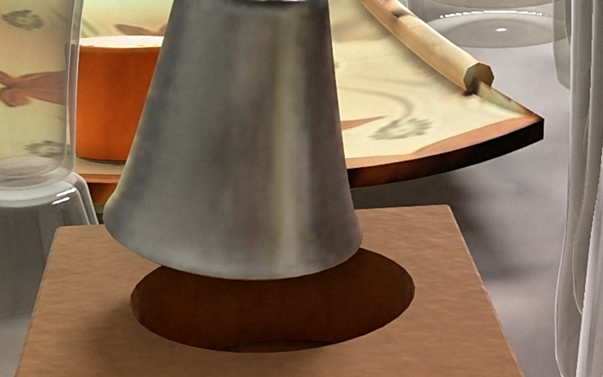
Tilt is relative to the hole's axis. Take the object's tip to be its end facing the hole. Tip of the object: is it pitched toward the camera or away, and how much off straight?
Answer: Away, 3°
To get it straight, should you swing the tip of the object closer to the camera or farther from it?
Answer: closer
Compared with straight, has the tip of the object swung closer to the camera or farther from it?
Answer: farther
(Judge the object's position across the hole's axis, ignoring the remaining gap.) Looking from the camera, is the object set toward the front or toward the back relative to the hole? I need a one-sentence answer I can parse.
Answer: It is set toward the back.
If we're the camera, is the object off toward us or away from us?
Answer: away from us
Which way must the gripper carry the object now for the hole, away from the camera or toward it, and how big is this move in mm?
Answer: Toward the camera, 1.9 mm.
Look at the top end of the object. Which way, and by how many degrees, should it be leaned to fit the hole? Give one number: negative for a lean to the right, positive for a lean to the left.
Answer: +8°
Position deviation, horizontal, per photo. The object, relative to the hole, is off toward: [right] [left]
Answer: Left
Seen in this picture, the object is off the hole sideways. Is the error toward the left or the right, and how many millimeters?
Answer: Toward the left, 5.3 mm
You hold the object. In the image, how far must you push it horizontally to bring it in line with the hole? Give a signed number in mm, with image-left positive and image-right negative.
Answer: -5.3 mm
